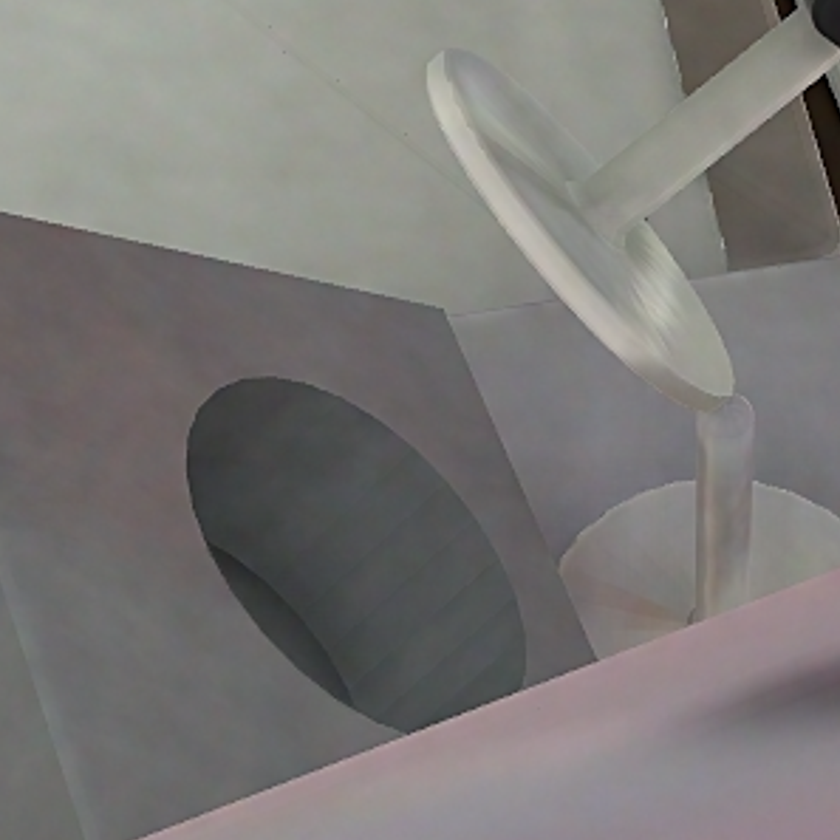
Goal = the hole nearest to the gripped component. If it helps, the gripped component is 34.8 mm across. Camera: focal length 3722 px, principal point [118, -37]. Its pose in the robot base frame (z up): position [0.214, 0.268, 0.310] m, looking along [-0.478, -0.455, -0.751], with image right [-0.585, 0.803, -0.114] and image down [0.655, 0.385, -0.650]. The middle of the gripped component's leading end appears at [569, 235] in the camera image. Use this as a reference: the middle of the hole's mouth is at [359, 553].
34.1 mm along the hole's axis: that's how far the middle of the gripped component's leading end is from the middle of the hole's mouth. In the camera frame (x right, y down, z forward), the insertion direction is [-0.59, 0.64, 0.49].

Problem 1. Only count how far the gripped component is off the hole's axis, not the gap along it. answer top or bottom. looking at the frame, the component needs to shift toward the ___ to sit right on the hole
bottom
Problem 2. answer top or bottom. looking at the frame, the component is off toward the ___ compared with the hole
top
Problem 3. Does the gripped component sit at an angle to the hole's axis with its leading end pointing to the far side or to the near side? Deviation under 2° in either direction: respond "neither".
Near side
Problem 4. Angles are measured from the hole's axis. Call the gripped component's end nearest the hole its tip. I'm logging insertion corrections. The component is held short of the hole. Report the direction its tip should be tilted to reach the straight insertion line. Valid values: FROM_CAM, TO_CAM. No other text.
FROM_CAM
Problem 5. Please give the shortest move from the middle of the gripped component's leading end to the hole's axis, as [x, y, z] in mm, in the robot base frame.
[1.6, 6.4, -2.8]
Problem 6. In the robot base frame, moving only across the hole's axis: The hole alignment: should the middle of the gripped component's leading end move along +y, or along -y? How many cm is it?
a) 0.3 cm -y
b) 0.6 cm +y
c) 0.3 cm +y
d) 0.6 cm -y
b
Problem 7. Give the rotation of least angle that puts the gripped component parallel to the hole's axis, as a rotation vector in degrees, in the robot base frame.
[6, 15, -5]
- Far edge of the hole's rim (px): [441, 474]
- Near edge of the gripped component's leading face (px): [535, 270]
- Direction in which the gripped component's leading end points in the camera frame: [-0.73, 0.63, 0.25]
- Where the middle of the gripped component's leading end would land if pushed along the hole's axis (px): [302, 485]
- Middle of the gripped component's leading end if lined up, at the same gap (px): [630, 306]
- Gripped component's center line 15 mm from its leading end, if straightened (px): [696, 116]
